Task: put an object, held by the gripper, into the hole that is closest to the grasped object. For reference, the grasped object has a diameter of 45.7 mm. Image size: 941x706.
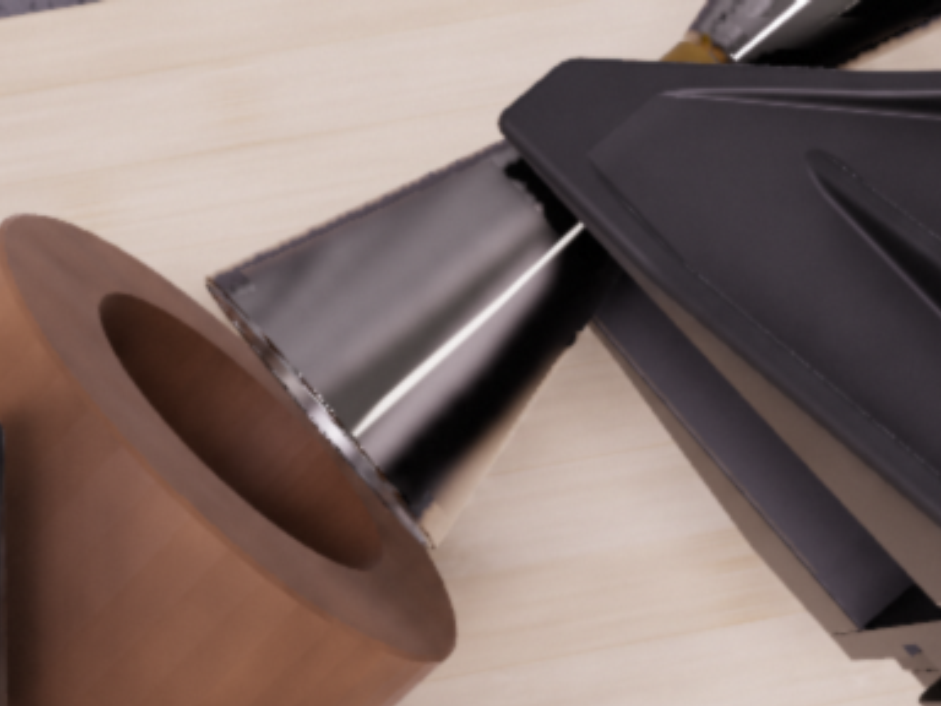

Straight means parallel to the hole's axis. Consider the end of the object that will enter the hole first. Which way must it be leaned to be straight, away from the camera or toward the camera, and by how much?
Away from the camera, 14.8°
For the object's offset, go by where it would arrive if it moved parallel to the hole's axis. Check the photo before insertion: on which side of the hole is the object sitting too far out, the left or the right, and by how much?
The right, 5.4 mm
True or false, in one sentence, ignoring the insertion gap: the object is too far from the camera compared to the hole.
False, it is not too far from the camera.
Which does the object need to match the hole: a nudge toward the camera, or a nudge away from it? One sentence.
It needs a nudge away from the camera.
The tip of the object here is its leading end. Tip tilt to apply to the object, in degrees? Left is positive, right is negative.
-5.0°
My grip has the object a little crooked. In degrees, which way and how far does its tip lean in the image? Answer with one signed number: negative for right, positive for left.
5.0°
